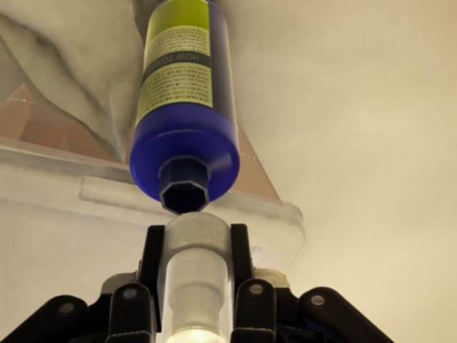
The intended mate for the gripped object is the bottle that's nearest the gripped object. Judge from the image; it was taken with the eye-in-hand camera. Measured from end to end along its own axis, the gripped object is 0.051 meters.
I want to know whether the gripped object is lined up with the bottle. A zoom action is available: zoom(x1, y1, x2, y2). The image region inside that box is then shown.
zoom(50, 83, 310, 343)
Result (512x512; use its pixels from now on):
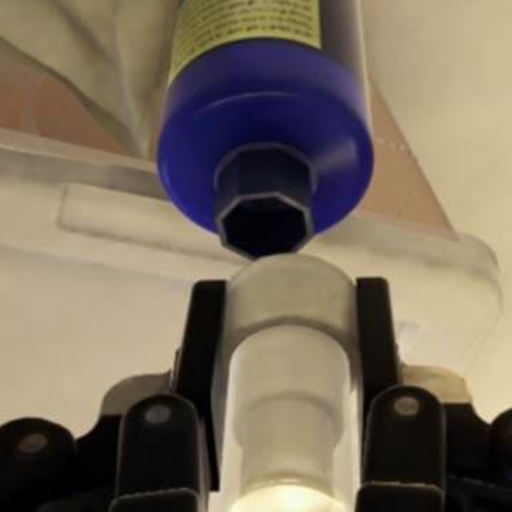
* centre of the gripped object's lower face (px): (291, 306)
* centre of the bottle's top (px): (265, 227)
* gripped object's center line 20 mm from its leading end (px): (289, 380)
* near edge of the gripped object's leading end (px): (292, 252)
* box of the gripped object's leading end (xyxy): [221, 252, 360, 356]
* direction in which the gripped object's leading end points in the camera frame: [-0.03, -0.57, 0.82]
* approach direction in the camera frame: [-0.05, -0.67, 0.74]
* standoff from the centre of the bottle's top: 24.5 mm
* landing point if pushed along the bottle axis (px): (290, 220)
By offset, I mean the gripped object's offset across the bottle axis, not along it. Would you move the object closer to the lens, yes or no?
No
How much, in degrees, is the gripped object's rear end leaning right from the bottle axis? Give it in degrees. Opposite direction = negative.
-1
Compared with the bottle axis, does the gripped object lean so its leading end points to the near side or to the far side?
far side
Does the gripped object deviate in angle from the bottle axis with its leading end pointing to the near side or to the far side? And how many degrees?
7 degrees to the far side
